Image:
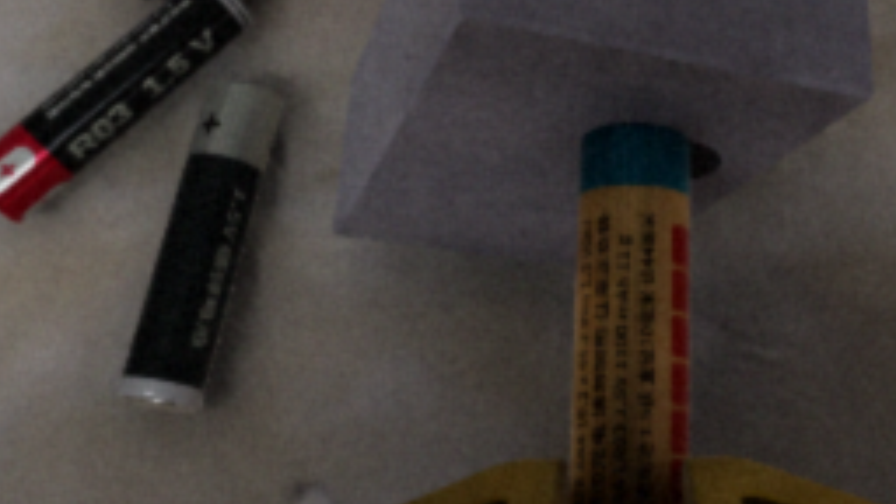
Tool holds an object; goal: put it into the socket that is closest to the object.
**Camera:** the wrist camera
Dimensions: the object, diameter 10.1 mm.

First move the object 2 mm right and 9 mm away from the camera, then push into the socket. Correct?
Not yet. Swing the object's back end 4.7° toward the camera, pivoting on its leading end. Then make that move, and slide it straight in.
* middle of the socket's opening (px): (660, 161)
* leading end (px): (635, 133)
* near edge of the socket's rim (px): (661, 137)
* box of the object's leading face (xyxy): [580, 116, 690, 150]
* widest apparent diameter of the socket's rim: 121 px
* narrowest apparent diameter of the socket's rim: 44 px
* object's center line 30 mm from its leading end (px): (629, 473)
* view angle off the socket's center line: 68.6°
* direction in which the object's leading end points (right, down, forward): [0.02, -0.95, 0.30]
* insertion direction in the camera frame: [0.02, -0.92, 0.38]

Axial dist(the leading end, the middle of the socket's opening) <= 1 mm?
yes
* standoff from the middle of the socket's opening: 1 mm
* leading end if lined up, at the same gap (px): (660, 169)
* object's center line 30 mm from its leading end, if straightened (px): (630, 471)
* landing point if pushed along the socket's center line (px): (635, 125)
